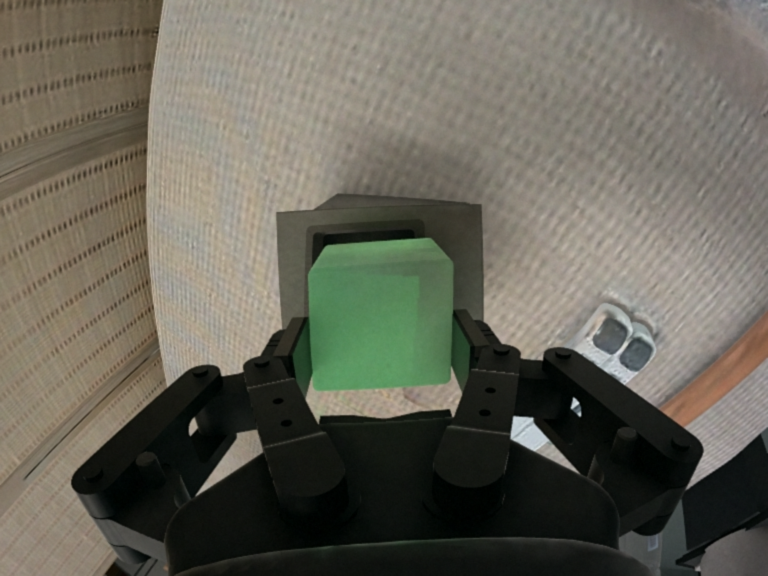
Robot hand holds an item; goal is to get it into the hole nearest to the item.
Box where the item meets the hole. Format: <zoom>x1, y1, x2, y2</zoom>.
<zoom>270, 160, 550, 440</zoom>
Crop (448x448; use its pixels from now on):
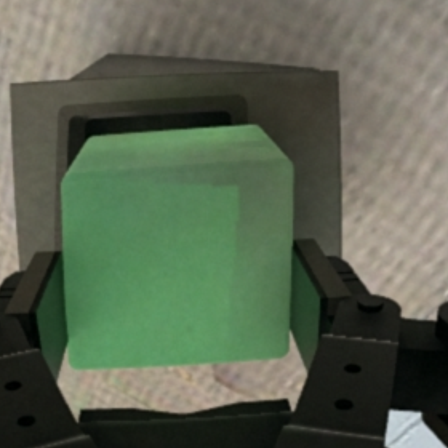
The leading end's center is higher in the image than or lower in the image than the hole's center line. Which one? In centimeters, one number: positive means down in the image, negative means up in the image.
0.55
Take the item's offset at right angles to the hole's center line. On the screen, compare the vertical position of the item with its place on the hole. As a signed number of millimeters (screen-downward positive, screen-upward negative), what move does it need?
-5.5 mm
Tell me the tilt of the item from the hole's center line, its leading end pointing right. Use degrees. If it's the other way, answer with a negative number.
-4.0
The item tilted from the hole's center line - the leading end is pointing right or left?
Left
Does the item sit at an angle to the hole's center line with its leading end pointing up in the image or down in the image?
Up
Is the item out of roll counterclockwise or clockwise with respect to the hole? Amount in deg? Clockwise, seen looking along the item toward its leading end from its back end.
0.7° counterclockwise
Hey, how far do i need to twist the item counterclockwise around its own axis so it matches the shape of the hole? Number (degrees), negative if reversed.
-0.7
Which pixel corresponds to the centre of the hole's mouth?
(147, 191)
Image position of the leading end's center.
(171, 211)
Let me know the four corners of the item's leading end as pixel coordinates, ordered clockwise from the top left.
(74, 134), (261, 124), (262, 282), (90, 291)
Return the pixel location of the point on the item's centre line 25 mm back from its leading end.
(173, 238)
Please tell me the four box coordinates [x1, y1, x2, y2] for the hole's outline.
[58, 106, 239, 274]
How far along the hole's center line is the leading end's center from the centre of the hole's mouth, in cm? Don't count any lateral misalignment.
Can't tell exactly from nearly end-on: roughly 0.40 to 2.50 cm. A look from the side would settle it.
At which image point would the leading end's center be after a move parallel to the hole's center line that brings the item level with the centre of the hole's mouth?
(172, 208)
